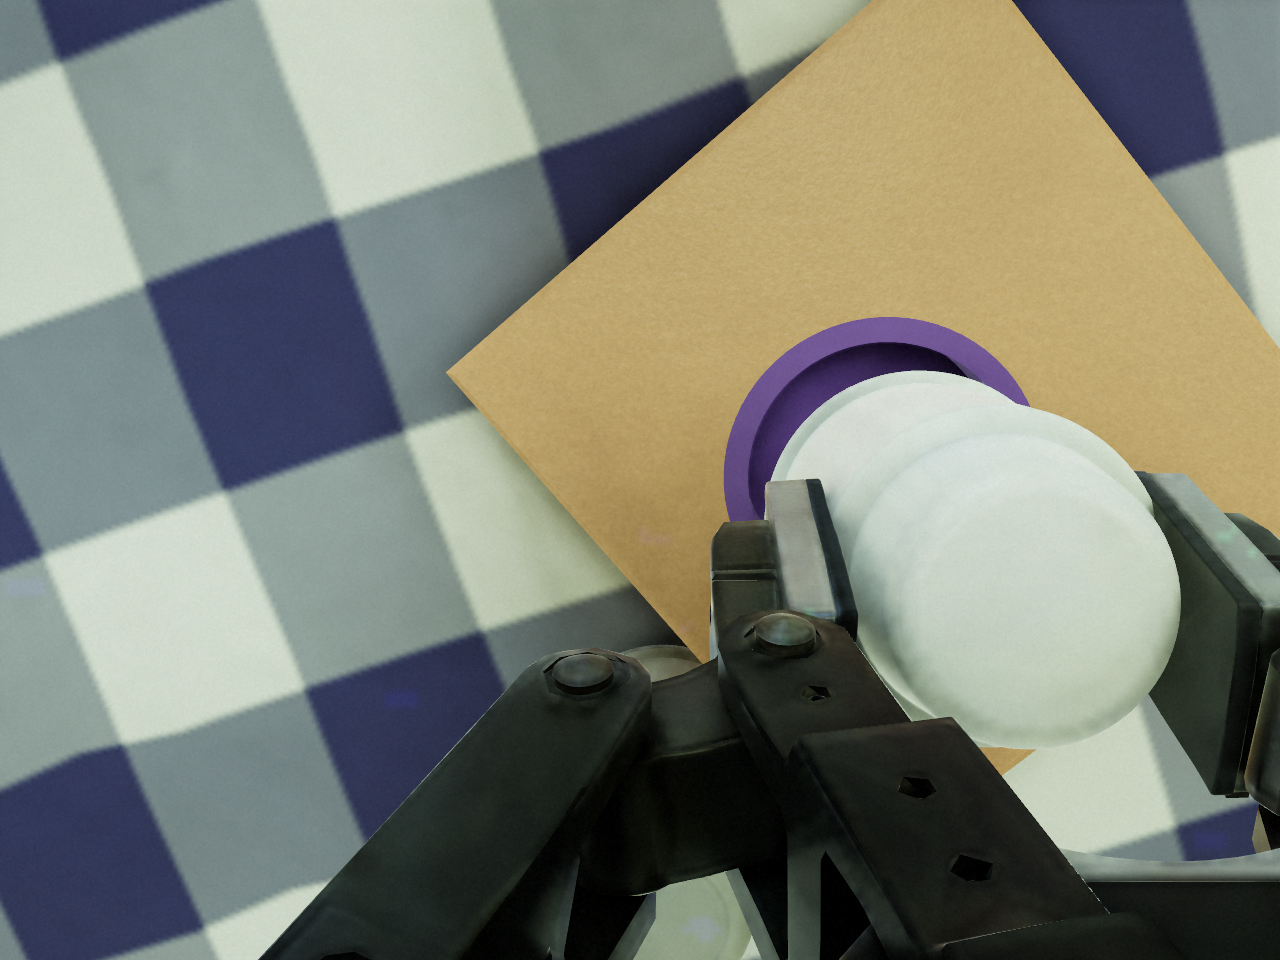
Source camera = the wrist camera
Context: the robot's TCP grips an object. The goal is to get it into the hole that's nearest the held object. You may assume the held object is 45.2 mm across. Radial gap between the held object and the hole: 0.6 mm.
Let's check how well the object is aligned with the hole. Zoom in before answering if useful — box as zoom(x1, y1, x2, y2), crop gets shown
zoom(430, 220, 1150, 940)
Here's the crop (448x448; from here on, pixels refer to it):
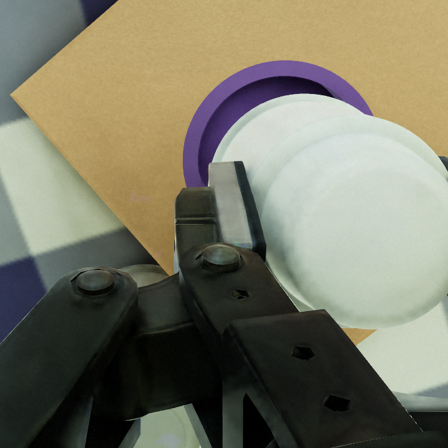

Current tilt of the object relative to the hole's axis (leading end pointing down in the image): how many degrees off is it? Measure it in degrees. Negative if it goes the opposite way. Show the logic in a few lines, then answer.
Leading end at [301, 187]
50 mm back along its center line: [349, 222]
If it were straight, that would be at [348, 250]
The difference has a component of 27.4 px up in the image
At about 5.27 px/mm, that's 27.4 / 5.27 = 5.2 mm
Its rear end leans asin(5.2 / 50) = 6° that way, so its leading end points down in the image
=> 6

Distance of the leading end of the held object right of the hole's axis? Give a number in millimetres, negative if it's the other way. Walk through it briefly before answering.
Leading end at [301, 187], hole at [281, 159]
Gap along the axis ≈ 31.0 mm
Pushed straight in, it lands at [282, 161]
Its miss has a component of 0.6 px right
Scale that way ≈ 3.63 px/mm
Offset = 0.6 / 3.63 = 0.2 mm
=> 0.2

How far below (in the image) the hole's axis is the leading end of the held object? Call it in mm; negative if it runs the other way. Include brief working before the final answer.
Leading end at [301, 187], hole at [281, 159]
Gap along the axis ≈ 31.0 mm
Pushed straight in, it lands at [282, 161]
Its miss has a component of 2.1 px down in the image
Scale that way ≈ 3.54 px/mm
Offset = 2.1 / 3.54 = 0.6 mm
=> 0.6
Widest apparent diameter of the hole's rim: 170 px
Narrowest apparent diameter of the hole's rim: 162 px
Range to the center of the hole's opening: 23.8 cm
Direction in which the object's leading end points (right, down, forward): [0.03, -0.10, 0.99]
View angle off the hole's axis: 14°
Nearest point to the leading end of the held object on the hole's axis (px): [301, 185]
